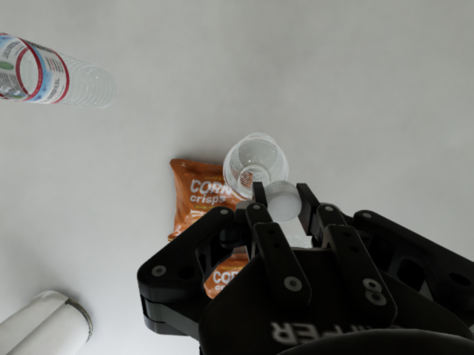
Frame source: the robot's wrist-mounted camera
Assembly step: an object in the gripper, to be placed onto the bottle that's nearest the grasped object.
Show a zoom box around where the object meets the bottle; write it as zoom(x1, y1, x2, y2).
zoom(200, 110, 360, 270)
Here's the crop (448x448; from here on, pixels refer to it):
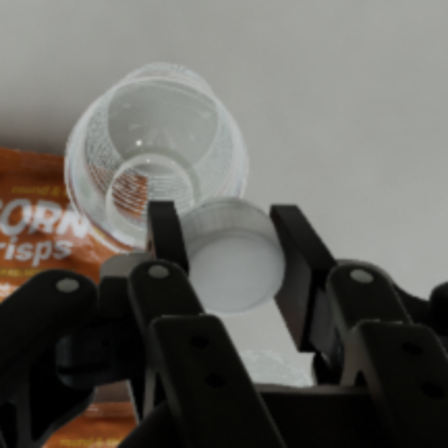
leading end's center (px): (221, 242)
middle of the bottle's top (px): (151, 194)
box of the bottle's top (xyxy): [101, 145, 201, 242]
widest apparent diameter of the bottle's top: 100 px
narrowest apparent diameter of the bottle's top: 96 px
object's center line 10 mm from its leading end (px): (227, 264)
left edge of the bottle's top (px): (101, 197)
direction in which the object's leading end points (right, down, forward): [0.02, -0.50, 0.87]

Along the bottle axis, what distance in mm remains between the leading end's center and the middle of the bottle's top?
Unclear when looking along the axis: probably 4 to 24 mm. A look from the side would settle it.
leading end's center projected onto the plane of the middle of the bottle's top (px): (216, 219)
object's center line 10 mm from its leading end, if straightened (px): (224, 254)

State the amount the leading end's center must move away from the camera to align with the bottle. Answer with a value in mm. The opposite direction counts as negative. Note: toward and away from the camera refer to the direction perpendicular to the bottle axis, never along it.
-8.6

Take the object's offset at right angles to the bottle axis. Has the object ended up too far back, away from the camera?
Yes

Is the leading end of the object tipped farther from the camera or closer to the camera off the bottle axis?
closer
